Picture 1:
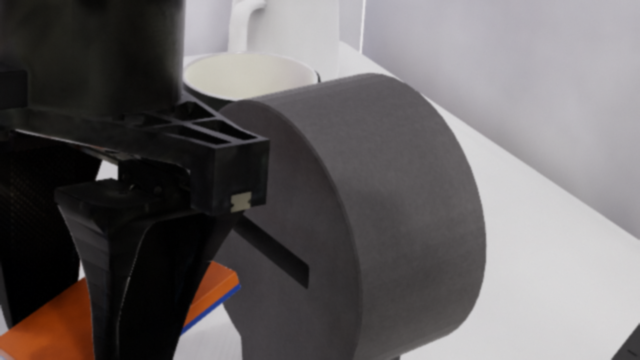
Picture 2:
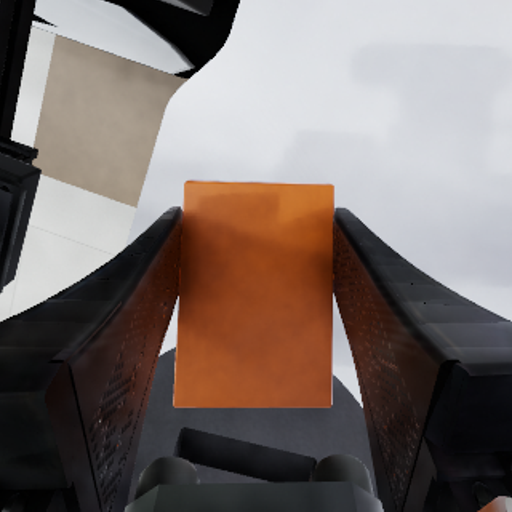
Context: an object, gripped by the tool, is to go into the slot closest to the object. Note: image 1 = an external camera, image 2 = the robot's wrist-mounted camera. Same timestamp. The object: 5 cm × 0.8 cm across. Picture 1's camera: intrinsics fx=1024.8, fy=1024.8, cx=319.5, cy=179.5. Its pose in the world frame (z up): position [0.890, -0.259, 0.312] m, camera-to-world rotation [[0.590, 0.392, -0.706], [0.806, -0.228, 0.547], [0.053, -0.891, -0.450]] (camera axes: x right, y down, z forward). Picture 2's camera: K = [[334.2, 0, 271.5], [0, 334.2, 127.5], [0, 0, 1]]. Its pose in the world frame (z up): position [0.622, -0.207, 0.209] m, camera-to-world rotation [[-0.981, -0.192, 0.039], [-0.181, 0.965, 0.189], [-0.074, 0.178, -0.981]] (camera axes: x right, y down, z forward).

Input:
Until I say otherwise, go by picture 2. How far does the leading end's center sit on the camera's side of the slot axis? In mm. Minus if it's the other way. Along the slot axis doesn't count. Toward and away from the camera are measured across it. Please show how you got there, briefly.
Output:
Picture 2: leading end at (253, 400), slot at (246, 458)
Picture 1: leading end at (194, 257), slot at (268, 246)
Let g be the gap along the axis, d the offset away from picture 2's camera, and s the offset to the right in picture 2
s ≈ -1.9 mm
In picture 2 it looks 13.4 mm out along the axis: 0.57 g + 0.82 d + 0.01 s = 13.4
In picture 1 it looks 26.6 mm out along the axis: 0.87 g + 0.32 d + 0.37 s = 26.6
Solving: g = 34.1 mm, d = -7.3 mm
Answer: 7.3

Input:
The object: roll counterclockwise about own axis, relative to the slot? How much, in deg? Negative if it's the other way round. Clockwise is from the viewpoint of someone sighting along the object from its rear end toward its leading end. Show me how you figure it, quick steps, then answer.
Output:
Across its leading end, its midline runs from (175, 400) to (330, 399)
Matched to the slot, that would run from (177, 395) to (331, 405)
So it's rolled about 5° counterclockwise
Answer: 5

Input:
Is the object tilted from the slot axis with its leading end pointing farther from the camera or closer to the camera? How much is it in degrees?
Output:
closer, 15°

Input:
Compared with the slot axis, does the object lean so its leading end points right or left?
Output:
right
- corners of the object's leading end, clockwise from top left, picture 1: (149, 228), (236, 270), (242, 288), (156, 245)
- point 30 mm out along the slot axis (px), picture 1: (200, 268)
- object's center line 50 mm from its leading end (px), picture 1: (82, 341)
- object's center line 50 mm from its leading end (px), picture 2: (258, 241)
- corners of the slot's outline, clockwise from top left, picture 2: (181, 426), (317, 458), (318, 493), (171, 457)
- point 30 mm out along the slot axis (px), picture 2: (261, 390)
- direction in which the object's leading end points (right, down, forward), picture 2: [-0.03, 1.00, -0.09]
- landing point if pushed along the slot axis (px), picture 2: (236, 480)
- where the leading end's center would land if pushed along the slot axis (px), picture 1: (273, 233)
